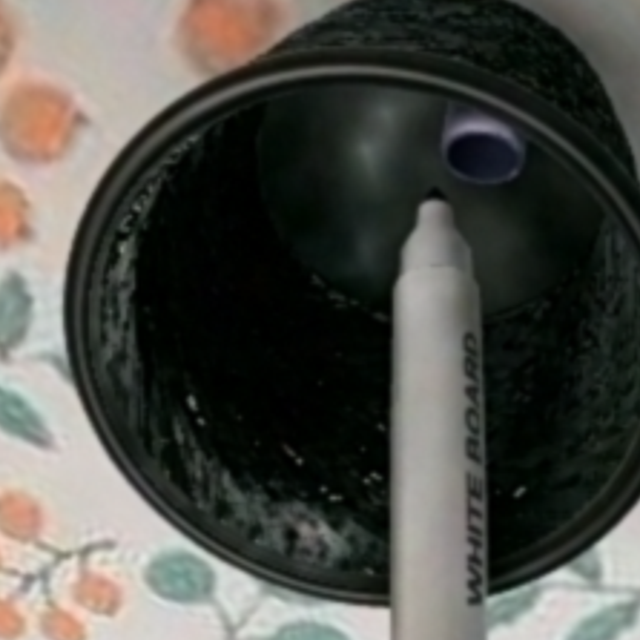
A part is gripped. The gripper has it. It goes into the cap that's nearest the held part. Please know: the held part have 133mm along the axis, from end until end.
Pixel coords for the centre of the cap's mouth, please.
[482, 157]

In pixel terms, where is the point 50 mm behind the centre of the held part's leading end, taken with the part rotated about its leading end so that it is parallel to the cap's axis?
[398, 411]

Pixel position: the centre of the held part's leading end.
[434, 189]

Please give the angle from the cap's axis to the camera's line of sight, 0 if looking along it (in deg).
49°

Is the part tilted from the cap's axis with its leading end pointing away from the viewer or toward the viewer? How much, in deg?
away, 5°

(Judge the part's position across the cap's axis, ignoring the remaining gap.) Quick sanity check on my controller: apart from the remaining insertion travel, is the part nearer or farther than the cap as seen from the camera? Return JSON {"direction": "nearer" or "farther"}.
{"direction": "farther"}

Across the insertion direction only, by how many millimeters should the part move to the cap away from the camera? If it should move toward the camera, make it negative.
-8 mm

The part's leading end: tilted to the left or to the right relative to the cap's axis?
left

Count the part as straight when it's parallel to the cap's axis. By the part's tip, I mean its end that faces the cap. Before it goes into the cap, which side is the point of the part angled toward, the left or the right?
It's angled toward the left.

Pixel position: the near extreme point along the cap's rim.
[486, 134]

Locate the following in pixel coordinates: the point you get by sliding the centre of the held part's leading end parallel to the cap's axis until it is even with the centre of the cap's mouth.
[436, 177]
